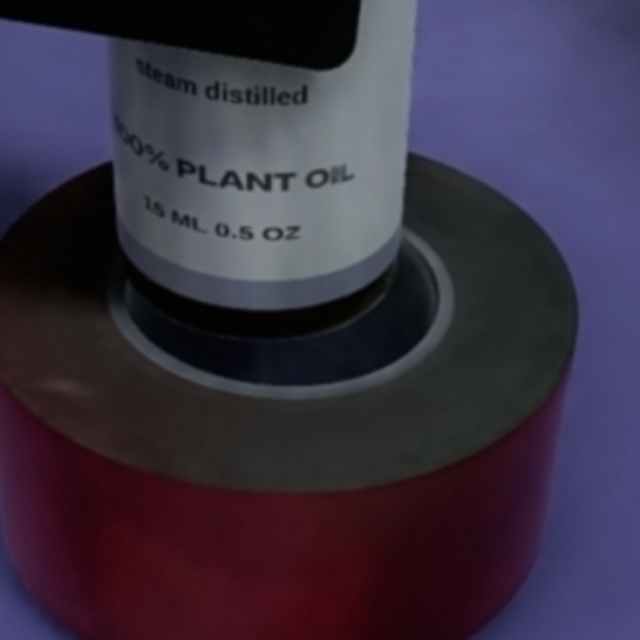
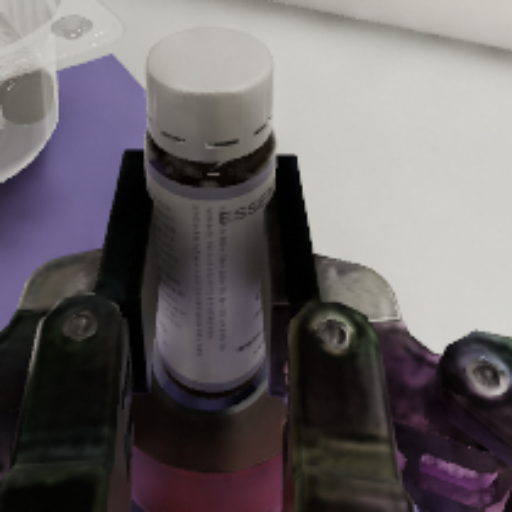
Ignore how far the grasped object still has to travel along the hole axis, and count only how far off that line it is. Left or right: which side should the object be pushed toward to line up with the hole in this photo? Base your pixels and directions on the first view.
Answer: right
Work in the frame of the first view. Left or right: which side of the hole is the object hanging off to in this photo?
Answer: left
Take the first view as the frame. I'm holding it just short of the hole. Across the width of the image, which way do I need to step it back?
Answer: To the right.
